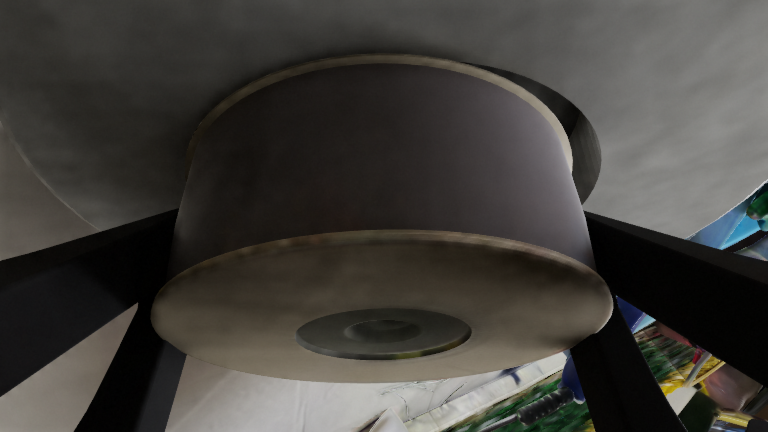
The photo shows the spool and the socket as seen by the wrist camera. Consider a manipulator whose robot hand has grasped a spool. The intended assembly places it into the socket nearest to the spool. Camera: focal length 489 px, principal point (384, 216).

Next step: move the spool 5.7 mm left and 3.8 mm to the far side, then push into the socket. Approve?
No. That move goes the wrong way. Move the spool 5.7 mm right and 3.8 mm to the far side. Then push it straight in.
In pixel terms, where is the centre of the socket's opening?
(409, 198)
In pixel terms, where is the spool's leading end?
(379, 198)
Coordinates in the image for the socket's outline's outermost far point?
(408, 270)
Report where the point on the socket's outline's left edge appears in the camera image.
(231, 204)
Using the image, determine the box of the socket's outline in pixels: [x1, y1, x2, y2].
[223, 60, 601, 270]
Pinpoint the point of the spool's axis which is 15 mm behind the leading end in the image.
(381, 271)
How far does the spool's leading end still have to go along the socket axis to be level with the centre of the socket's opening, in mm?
2.0 mm
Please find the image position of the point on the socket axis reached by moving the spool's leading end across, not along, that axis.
(409, 207)
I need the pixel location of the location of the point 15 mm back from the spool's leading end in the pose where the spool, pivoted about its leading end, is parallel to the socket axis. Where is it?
(380, 272)
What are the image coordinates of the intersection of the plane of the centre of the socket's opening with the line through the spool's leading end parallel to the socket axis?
(379, 189)
